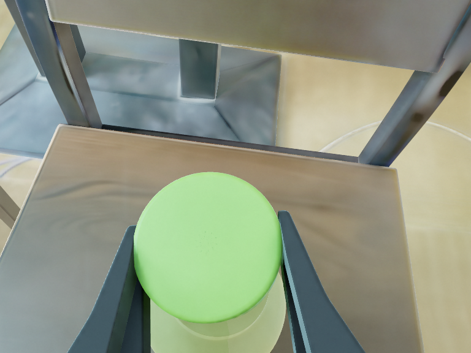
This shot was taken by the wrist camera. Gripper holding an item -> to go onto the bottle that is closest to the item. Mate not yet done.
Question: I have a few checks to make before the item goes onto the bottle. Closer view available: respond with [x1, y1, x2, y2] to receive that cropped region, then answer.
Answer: [70, 123, 300, 353]
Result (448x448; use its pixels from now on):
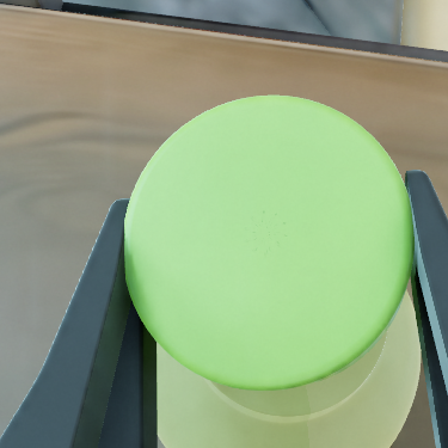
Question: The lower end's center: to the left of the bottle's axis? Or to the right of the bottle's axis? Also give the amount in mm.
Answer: Left, 3.0 mm
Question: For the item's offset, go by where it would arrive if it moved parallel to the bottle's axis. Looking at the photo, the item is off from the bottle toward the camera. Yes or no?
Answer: No
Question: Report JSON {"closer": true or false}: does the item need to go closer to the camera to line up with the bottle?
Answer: {"closer": true}
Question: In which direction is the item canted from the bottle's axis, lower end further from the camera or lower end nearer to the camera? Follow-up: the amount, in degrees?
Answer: Further, 11°
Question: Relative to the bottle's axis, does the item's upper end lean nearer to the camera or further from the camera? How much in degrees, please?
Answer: Nearer, 11°
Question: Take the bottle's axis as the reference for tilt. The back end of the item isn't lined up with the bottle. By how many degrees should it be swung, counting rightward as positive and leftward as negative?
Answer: +8°
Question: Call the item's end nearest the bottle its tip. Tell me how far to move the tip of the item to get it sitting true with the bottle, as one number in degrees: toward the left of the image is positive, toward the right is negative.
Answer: 8°
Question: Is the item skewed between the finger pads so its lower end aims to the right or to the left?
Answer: Right
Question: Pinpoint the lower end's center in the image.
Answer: [282, 251]
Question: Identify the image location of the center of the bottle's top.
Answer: [288, 306]
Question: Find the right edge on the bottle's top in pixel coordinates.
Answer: [390, 322]
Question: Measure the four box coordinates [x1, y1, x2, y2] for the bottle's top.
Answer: [184, 209, 390, 417]
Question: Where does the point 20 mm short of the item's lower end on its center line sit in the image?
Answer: [267, 234]
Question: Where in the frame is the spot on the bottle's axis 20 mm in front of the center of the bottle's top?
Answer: [294, 278]
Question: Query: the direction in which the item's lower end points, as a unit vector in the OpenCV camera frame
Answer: [0.07, 0.32, 0.94]
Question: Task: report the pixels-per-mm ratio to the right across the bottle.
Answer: 5.0
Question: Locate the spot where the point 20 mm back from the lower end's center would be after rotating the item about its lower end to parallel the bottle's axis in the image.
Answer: [287, 214]
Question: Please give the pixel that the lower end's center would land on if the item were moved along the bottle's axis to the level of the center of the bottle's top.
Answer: [279, 274]
